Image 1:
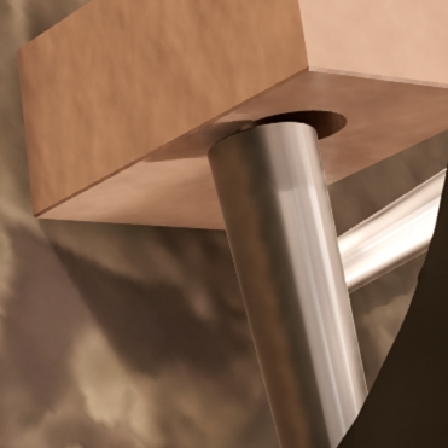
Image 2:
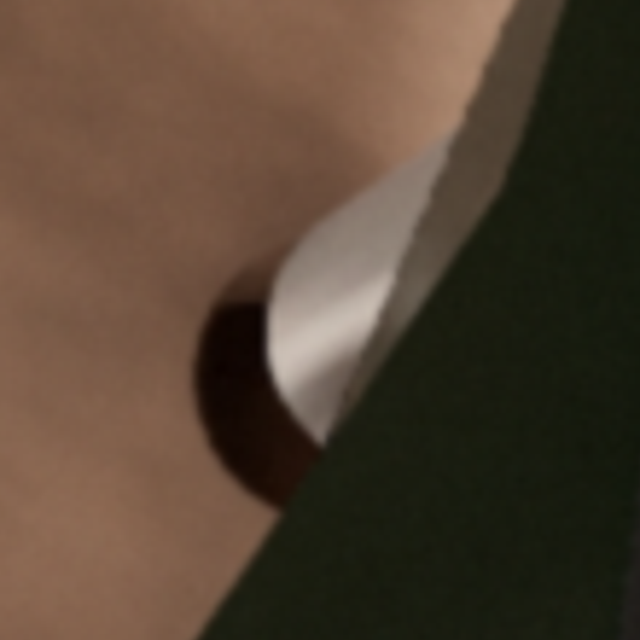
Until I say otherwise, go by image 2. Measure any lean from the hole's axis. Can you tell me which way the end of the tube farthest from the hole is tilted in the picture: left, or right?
Left
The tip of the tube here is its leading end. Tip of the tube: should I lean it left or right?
Left.
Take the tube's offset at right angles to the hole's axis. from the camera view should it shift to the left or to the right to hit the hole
to the left
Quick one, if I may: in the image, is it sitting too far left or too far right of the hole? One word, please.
right
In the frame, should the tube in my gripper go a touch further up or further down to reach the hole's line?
down
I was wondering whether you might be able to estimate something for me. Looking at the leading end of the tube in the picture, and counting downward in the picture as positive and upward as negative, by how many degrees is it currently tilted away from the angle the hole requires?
-3°
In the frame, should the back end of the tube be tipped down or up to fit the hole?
up
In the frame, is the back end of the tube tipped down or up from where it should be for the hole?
down
